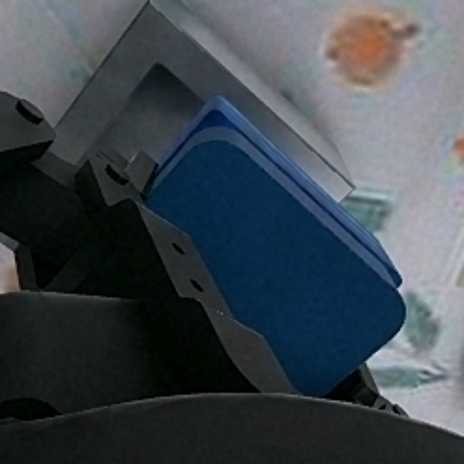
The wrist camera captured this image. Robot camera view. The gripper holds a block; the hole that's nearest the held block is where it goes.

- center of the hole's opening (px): (172, 197)
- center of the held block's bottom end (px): (226, 248)
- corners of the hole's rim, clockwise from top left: (156, 59), (305, 190), (184, 308), (44, 203)
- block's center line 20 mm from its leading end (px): (226, 273)
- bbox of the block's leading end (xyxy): [78, 90, 381, 378]
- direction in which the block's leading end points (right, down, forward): [0.06, -0.41, 0.91]
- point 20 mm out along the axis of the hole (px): (167, 220)
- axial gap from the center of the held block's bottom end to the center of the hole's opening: 40 mm
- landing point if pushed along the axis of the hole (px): (227, 197)
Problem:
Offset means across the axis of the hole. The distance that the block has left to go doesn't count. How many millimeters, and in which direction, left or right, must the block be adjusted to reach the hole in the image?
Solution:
19 mm, left
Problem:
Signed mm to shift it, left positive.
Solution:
19 mm
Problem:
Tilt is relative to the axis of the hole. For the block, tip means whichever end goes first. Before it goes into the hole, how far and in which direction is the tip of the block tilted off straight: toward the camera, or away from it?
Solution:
6° away from the camera
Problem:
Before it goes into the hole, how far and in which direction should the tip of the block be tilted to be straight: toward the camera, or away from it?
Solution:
6° toward the camera
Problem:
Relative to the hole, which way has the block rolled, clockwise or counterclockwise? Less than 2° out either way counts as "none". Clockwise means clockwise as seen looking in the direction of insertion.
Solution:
none
